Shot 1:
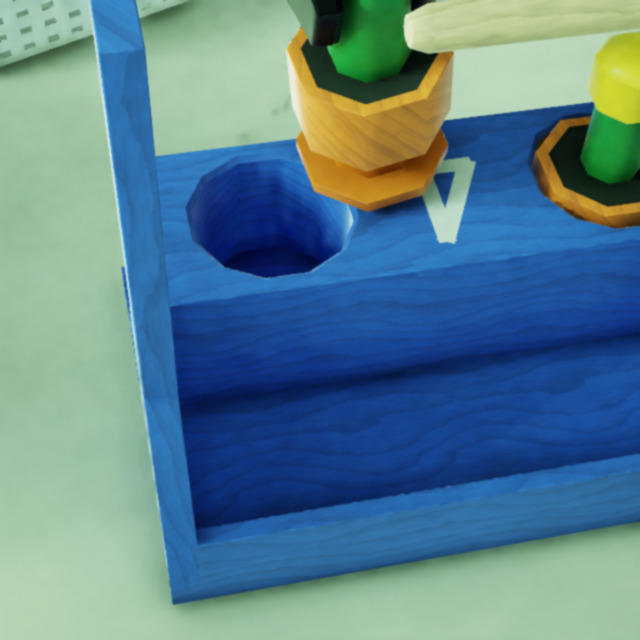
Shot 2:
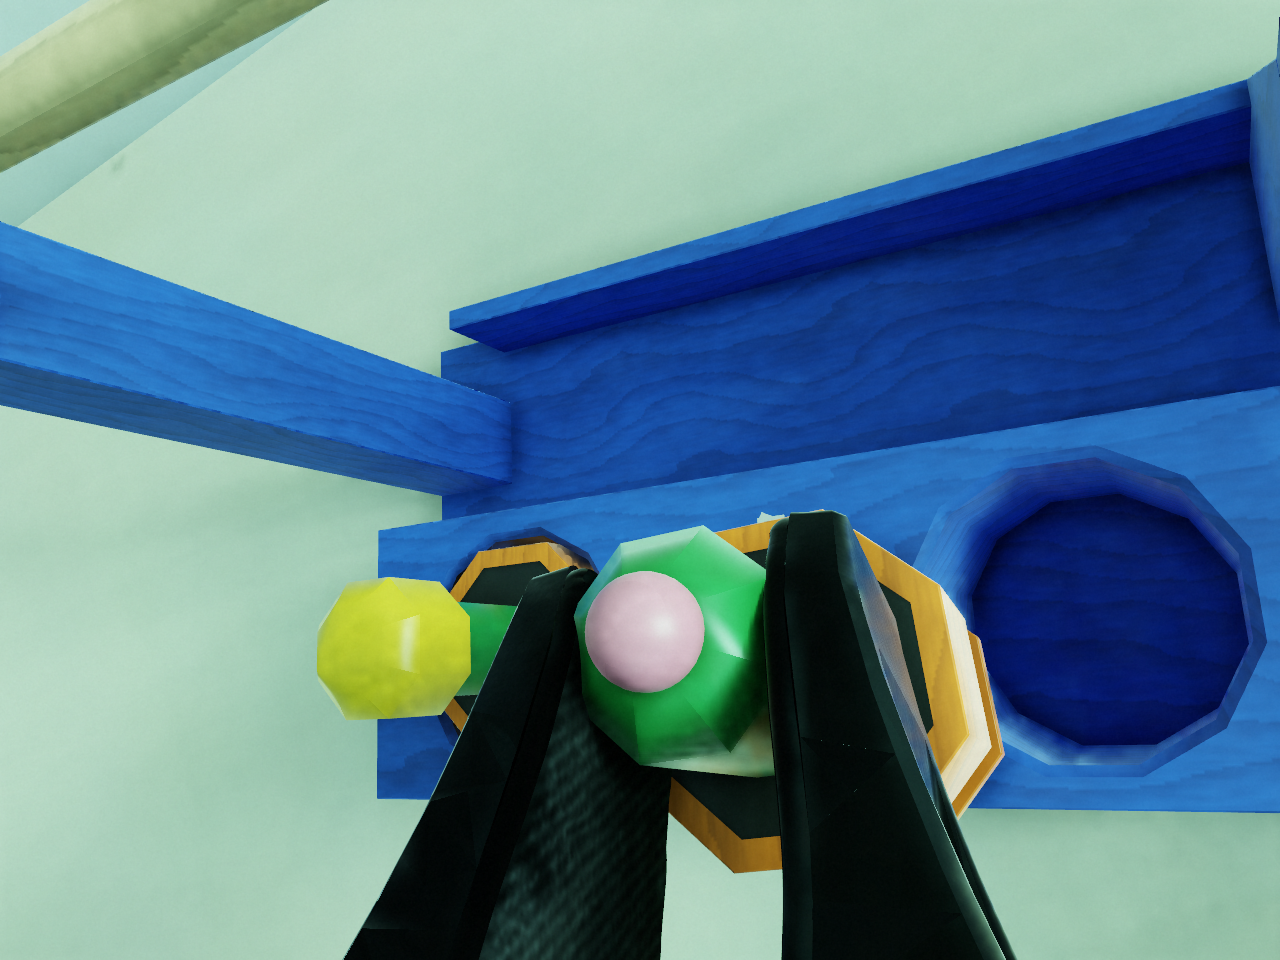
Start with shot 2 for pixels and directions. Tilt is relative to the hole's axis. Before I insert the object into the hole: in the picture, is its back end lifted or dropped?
Lifted

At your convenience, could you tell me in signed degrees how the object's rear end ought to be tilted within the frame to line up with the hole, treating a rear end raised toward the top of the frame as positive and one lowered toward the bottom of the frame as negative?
-8°

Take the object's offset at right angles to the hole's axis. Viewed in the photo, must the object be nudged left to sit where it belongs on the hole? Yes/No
No

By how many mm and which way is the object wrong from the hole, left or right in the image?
30.7 mm left

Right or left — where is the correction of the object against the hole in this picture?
Right

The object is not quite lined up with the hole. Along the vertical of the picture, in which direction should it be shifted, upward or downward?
Upward

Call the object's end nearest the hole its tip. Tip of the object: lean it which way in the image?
Right
